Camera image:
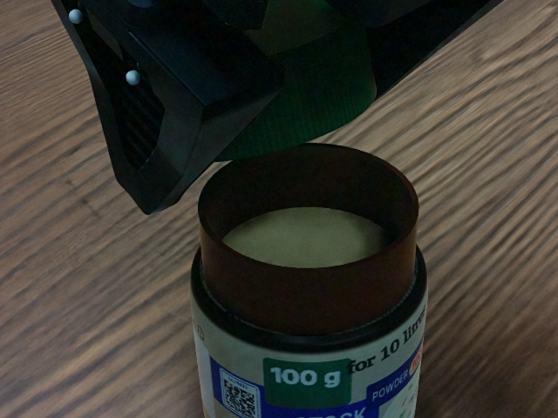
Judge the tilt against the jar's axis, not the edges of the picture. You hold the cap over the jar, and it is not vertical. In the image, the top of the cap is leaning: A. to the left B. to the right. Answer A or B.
A
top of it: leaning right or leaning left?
left
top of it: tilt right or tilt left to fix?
right
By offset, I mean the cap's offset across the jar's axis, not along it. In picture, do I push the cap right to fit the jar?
Yes
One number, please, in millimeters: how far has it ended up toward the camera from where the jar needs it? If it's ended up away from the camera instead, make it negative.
-17.2 mm
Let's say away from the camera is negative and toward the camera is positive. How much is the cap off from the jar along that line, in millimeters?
-17.2 mm
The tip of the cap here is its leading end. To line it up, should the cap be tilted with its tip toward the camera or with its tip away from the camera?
Tilt it 12° with its tip away from the camera.
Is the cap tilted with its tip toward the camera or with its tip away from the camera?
It's tilted 12° with its tip toward the camera.
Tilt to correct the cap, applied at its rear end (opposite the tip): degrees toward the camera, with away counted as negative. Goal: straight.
12°
